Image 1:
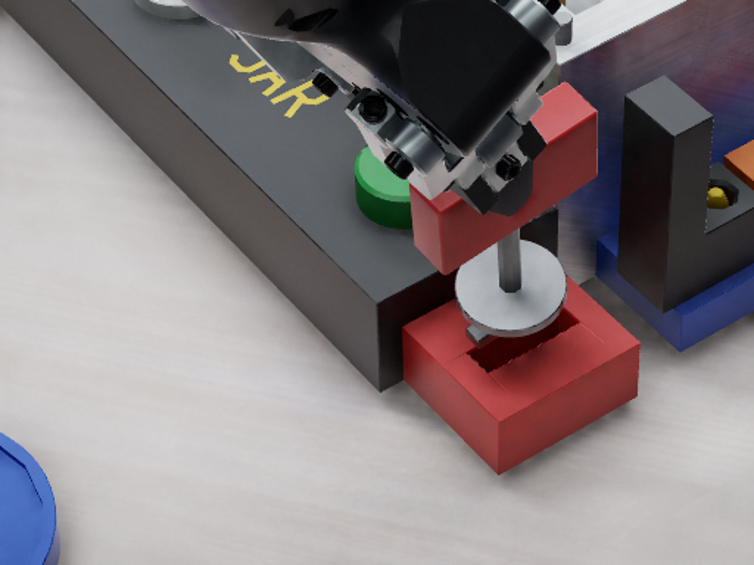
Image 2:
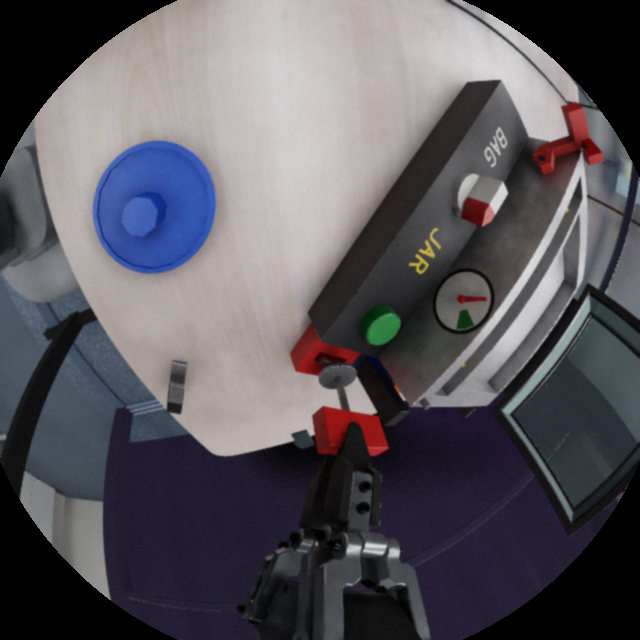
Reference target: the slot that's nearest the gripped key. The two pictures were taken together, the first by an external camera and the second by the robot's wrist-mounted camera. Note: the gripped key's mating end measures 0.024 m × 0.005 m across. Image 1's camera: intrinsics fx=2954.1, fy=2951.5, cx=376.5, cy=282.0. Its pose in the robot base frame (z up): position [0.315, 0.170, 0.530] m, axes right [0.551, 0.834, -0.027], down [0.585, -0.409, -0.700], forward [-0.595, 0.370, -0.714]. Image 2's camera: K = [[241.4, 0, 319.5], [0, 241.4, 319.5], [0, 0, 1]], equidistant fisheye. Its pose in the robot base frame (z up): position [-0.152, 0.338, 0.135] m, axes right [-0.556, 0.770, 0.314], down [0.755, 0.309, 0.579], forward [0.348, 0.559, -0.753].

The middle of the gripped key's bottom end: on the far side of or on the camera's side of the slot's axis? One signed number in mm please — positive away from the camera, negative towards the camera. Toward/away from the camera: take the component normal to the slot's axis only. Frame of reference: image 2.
-2.7
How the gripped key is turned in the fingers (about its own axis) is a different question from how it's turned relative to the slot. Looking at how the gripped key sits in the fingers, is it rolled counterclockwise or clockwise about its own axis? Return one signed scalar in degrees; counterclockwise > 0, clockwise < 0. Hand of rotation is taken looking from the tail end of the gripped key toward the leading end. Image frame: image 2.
-6
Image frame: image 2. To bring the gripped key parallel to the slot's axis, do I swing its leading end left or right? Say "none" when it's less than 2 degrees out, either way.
left
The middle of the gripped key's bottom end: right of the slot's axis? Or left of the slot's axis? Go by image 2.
right
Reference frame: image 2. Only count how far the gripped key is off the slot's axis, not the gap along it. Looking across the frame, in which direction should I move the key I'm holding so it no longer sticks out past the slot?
To the left.
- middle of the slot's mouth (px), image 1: (523, 337)
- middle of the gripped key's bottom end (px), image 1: (512, 320)
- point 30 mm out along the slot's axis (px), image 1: (524, 247)
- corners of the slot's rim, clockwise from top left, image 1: (468, 352), (558, 303), (578, 321), (488, 372)
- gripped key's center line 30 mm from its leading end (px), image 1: (508, 246)
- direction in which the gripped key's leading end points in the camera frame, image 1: [0.07, 0.57, 0.82]
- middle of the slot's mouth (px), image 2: (331, 360)
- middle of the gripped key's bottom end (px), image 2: (333, 361)
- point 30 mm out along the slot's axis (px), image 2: (347, 391)
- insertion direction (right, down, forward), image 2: [-0.31, -0.58, 0.75]
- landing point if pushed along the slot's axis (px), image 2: (331, 357)
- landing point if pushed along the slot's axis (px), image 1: (512, 333)
